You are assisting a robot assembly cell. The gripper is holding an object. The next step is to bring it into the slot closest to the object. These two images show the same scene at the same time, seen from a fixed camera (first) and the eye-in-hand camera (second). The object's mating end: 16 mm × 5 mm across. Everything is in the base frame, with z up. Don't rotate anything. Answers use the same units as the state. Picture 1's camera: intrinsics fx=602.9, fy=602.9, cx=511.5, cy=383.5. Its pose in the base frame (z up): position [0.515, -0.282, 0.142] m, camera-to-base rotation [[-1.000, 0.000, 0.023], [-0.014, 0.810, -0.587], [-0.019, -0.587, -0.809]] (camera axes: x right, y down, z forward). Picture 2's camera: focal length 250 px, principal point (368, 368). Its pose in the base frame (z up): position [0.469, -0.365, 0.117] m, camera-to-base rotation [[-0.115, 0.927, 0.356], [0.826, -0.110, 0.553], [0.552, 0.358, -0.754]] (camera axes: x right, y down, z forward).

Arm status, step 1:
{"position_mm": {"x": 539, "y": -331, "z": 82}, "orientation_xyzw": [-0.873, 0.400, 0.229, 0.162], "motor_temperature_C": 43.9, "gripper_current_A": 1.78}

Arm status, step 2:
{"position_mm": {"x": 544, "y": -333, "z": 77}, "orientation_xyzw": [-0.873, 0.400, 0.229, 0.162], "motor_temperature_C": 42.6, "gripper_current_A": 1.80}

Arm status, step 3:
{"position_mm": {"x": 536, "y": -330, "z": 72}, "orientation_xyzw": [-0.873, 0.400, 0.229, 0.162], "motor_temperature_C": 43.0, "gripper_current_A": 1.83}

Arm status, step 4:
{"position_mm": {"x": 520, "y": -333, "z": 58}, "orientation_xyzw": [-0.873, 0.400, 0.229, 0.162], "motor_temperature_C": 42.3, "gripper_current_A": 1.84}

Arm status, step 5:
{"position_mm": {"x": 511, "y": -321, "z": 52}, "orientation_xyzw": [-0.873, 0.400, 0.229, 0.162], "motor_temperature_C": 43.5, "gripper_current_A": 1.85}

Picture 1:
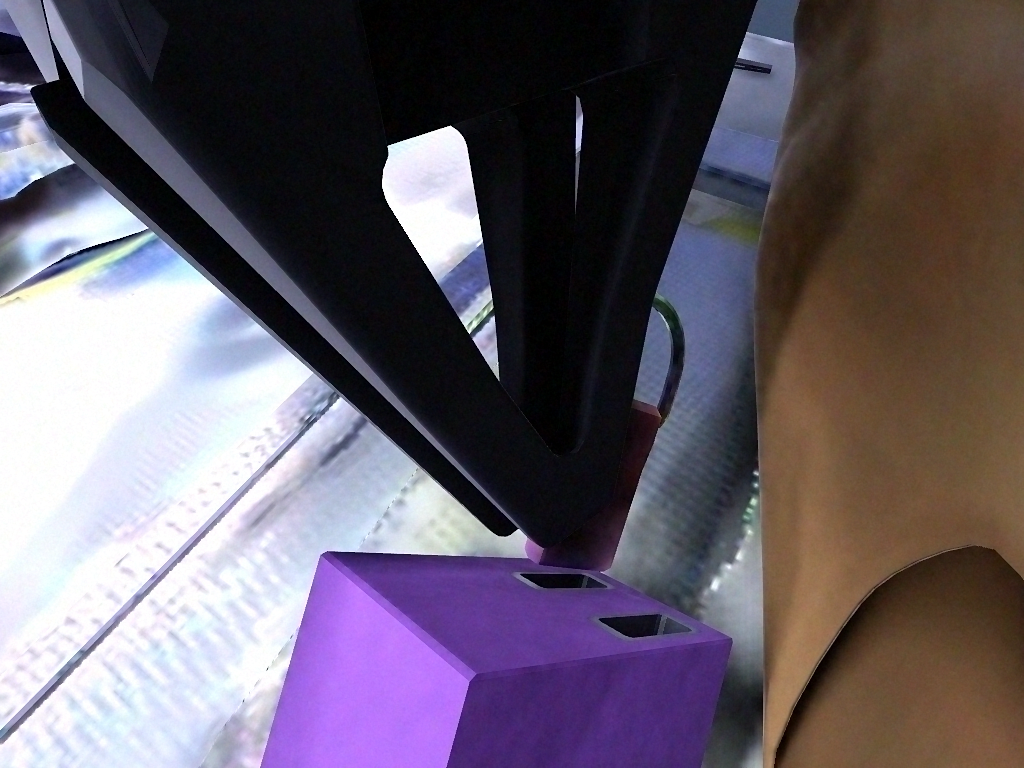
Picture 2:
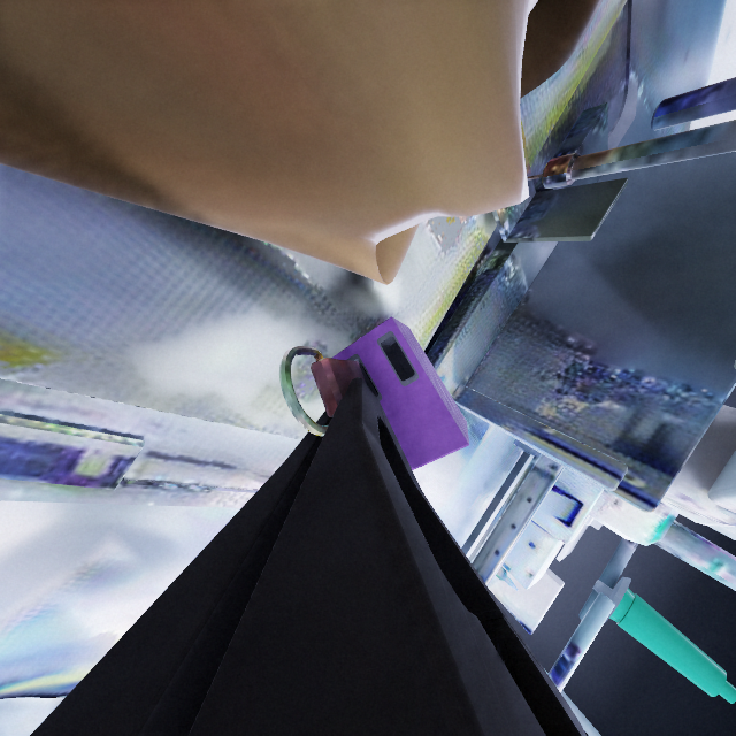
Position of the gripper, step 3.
{"x": 536, "y": -330, "z": 72}

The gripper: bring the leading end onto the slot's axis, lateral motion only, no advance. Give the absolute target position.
{"x": 511, "y": -321, "z": 52}
